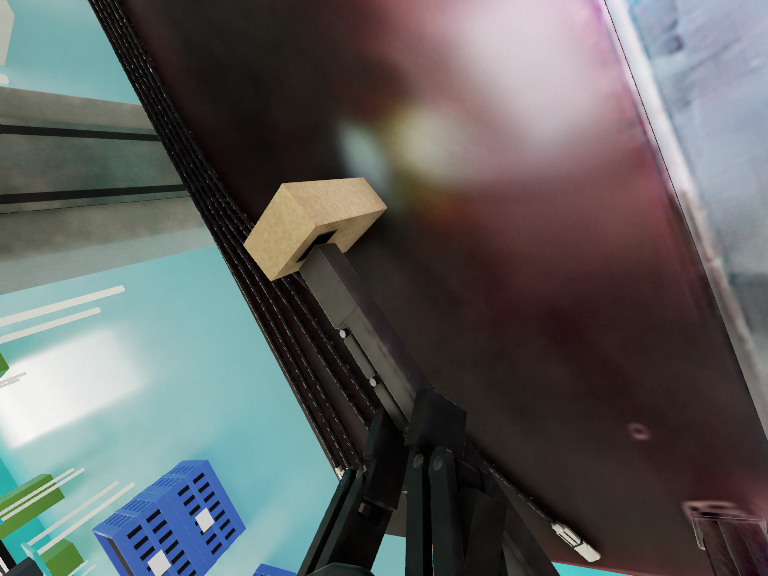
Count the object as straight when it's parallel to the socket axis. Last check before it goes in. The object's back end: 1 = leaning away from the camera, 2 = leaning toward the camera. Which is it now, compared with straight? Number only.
2
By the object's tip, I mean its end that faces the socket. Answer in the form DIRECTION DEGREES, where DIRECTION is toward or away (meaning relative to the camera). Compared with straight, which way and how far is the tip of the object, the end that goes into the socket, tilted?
away 11
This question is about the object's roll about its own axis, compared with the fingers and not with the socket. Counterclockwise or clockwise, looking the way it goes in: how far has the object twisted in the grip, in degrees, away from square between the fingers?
clockwise, 6 degrees
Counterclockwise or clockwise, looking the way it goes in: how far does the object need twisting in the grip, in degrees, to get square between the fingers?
counterclockwise, 6 degrees
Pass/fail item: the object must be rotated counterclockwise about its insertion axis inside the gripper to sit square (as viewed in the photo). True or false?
True
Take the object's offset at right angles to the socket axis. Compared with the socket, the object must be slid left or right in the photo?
Right
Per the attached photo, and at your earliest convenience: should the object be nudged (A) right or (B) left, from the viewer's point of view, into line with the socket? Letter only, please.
A
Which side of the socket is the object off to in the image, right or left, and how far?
Left, 3 mm
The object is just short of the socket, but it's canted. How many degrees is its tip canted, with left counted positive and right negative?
-4°
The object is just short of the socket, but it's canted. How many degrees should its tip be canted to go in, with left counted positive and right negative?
+4°
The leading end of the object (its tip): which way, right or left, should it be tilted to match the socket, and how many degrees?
Left, 4°
